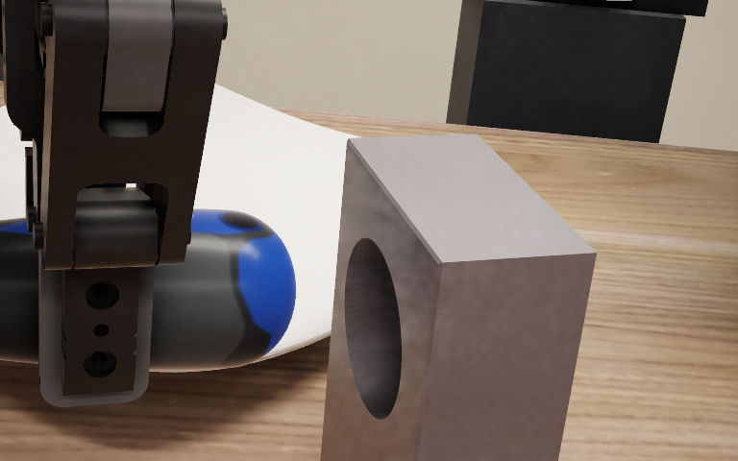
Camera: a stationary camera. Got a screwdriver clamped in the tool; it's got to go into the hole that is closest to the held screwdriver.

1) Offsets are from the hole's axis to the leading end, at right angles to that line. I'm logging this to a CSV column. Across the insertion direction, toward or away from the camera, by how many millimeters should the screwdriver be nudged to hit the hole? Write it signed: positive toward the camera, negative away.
6.0
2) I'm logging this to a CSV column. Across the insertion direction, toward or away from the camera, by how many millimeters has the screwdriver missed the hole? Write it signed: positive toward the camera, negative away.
-6.0
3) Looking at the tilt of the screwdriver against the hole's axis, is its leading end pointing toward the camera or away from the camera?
away
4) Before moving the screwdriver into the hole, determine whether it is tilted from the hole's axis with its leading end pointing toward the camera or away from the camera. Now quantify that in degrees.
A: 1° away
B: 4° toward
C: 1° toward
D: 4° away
D
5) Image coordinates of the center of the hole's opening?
(371, 328)
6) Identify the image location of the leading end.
(291, 288)
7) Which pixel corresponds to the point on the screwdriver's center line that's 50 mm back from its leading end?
(73, 288)
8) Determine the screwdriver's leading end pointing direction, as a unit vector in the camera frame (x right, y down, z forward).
[0.93, 0.01, 0.36]
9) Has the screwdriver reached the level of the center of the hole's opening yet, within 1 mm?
no
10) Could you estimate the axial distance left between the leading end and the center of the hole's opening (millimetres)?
17.0 mm
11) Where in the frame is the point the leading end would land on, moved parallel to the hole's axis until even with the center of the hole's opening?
(360, 283)
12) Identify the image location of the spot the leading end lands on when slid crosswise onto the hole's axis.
(300, 333)
